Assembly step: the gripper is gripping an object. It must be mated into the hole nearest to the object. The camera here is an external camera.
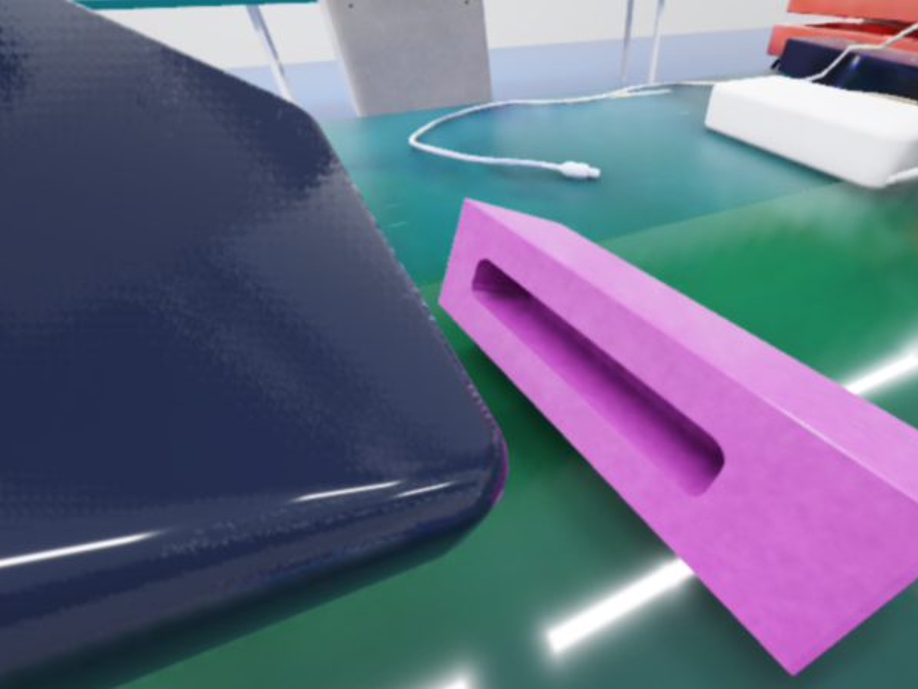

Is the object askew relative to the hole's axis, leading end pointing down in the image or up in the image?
down

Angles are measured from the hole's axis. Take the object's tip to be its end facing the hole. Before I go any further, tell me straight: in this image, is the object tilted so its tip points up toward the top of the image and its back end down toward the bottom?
No

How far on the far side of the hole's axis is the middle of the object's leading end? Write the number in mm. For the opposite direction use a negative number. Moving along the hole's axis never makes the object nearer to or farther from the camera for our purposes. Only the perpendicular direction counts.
-5.3

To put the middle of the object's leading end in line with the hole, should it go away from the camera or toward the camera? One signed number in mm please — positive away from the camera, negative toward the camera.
5.3

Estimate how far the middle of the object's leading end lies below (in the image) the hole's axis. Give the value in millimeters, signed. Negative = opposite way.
-13.0

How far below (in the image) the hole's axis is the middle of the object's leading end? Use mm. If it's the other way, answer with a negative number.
-13.0

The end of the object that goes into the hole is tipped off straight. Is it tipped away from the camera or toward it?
away

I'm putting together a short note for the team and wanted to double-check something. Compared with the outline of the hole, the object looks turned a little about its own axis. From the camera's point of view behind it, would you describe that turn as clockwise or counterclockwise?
Clockwise

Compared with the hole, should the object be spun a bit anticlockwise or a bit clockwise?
anticlockwise
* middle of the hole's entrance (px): [564, 350]
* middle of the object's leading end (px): [380, 260]
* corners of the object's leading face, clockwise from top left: [320, 115], [531, 460], [484, 514], [306, 163]
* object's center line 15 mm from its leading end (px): [229, 226]
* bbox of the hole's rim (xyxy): [471, 260, 723, 489]
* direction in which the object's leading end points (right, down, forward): [0.65, 0.01, 0.76]
